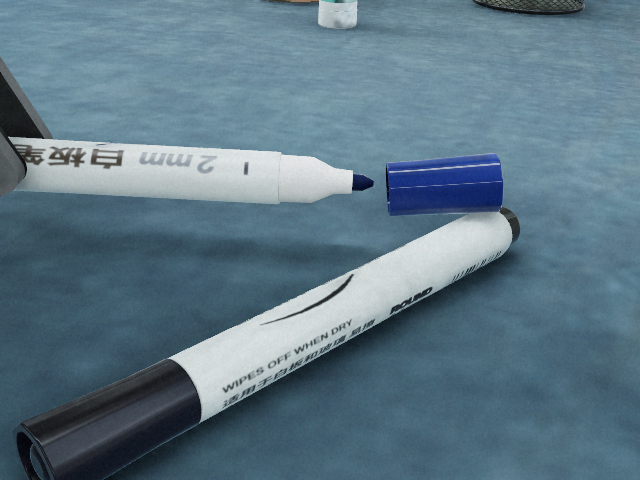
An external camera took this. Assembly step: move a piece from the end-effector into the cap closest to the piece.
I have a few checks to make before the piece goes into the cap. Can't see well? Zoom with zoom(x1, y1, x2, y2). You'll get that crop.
zoom(250, 90, 420, 260)
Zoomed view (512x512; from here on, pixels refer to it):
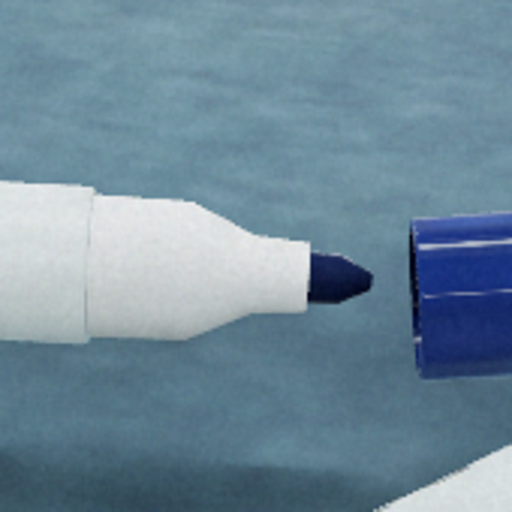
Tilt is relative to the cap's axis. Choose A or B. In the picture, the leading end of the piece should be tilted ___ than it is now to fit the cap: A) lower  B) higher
B
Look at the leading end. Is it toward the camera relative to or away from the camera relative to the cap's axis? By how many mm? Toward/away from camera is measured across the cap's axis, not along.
Hard to tell from this view: somewhere between 13.0 mm toward and 8.0 mm away. A closer look or another angle would help.
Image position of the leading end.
(371, 281)
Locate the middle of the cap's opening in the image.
(415, 300)
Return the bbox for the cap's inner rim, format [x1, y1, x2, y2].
[409, 229, 420, 370]
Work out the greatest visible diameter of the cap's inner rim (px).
141 px
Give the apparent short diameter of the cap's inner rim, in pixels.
8 px
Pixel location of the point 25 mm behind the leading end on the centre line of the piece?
(102, 266)
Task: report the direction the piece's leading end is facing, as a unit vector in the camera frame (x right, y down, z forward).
[1.00, 0.05, 0.00]
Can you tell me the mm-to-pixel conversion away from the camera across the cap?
0.6
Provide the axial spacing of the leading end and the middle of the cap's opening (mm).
3.9 mm
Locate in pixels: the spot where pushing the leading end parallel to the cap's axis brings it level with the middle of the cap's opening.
(414, 278)
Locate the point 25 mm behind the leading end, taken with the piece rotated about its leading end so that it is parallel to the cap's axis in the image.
(103, 298)
